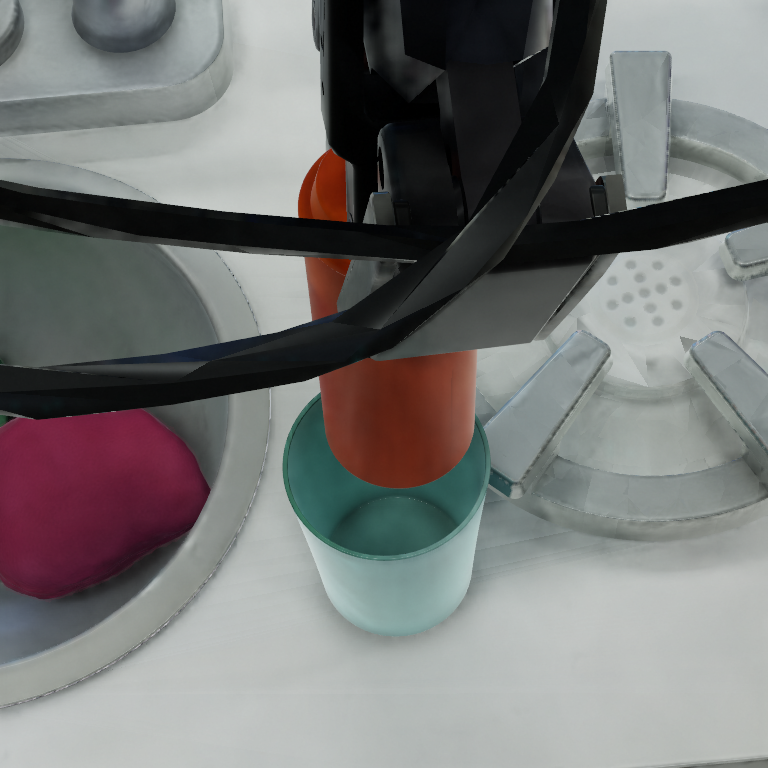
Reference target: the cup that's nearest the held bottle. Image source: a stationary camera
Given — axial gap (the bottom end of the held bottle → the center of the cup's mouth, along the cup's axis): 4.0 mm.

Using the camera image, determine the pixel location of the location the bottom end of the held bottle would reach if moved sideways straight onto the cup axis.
(385, 454)
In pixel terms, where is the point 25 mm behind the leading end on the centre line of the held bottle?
(397, 367)
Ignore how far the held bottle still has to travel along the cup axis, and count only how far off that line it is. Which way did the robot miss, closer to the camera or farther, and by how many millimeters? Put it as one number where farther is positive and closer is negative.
+7.0 mm
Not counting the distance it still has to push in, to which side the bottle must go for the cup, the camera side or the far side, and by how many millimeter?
To the camera side, 7.0 mm.
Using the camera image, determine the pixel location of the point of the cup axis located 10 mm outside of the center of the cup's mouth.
(384, 444)
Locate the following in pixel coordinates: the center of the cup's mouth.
(386, 462)
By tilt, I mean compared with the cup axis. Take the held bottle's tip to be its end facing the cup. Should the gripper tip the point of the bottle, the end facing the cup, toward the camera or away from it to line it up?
Away from it
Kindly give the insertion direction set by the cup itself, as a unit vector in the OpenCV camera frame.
[0.04, 0.44, 0.90]
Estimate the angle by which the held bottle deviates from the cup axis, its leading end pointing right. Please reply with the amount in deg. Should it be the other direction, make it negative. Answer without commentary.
-1
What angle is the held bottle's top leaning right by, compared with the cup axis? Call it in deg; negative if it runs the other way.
+1
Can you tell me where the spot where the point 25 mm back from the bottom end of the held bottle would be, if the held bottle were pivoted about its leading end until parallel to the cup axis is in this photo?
(395, 376)
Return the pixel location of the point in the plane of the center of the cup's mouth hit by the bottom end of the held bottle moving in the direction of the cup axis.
(400, 432)
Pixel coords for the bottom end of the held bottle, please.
(399, 425)
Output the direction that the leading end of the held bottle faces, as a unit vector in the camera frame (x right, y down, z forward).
[0.03, 0.51, 0.86]
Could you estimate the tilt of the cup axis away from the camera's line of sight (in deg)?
23°
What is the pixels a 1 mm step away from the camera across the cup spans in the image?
4.1
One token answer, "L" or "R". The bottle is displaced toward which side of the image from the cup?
R
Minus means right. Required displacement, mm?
3.7 mm
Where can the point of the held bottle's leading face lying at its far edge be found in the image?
(393, 362)
